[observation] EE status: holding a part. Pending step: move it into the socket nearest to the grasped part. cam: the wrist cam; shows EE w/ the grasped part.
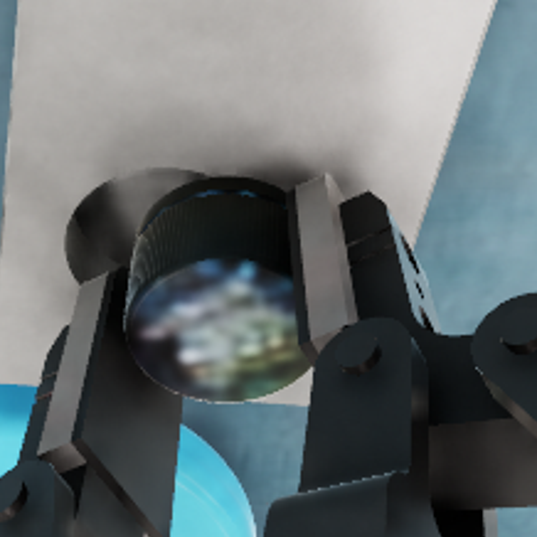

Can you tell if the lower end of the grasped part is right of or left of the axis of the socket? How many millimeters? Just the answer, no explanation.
10 mm right
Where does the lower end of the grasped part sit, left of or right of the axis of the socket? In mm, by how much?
10 mm right
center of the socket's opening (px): (167, 250)
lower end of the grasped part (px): (228, 249)
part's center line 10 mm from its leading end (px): (230, 293)
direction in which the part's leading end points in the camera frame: [-0.06, -0.49, 0.87]
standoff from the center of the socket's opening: 1 mm
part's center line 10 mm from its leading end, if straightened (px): (230, 293)
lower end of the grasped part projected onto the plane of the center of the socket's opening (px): (228, 247)
